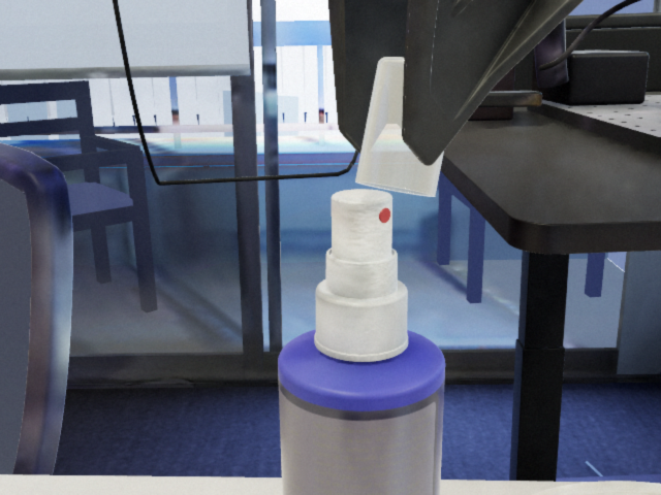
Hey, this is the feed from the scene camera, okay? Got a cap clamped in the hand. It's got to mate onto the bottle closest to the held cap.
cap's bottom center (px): x=394, y=189
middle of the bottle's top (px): x=361, y=194
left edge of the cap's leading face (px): x=354, y=182
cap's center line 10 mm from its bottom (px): x=401, y=153
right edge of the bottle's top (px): x=392, y=194
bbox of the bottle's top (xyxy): [331, 188, 392, 201]
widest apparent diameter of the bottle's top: 61 px
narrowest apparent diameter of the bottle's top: 13 px
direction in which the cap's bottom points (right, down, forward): [-0.17, 0.97, 0.15]
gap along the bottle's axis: 2.7 mm
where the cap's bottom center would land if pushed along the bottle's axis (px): x=394, y=199
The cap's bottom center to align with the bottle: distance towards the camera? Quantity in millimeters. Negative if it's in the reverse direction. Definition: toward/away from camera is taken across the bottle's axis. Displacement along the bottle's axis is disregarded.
-5.7
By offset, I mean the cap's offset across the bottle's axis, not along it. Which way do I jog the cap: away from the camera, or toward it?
away
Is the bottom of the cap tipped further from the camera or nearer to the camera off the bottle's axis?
nearer
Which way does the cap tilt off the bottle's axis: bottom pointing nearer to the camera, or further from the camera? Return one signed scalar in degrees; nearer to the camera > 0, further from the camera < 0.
9
